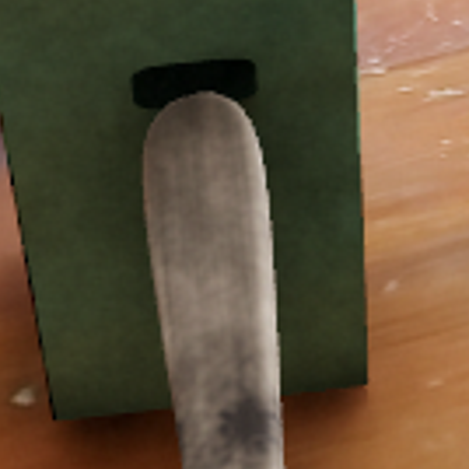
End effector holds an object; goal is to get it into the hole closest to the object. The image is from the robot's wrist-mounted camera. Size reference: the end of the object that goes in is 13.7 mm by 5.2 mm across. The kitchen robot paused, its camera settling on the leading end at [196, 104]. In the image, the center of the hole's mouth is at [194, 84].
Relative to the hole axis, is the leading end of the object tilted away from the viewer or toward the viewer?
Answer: Toward

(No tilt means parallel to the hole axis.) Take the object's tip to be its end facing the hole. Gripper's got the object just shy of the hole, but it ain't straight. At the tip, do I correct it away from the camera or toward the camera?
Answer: Away

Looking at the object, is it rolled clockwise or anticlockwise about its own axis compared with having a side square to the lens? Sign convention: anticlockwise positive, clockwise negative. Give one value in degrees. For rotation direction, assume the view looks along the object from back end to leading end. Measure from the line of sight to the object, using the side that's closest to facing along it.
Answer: 10

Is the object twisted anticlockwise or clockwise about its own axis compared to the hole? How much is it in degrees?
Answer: Anticlockwise, 10 degrees

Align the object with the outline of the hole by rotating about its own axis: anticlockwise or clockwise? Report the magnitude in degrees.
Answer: Clockwise, 10 degrees

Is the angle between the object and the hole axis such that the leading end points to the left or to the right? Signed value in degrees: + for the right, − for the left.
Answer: 1

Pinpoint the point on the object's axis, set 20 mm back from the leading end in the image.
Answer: [209, 232]

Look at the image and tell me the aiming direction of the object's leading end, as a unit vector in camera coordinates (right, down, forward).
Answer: [-0.10, -0.73, 0.68]

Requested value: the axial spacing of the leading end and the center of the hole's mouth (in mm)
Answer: 4.1 mm

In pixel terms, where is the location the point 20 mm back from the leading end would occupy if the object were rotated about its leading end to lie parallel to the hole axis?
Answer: [209, 213]

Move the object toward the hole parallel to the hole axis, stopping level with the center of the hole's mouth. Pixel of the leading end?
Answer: [193, 84]
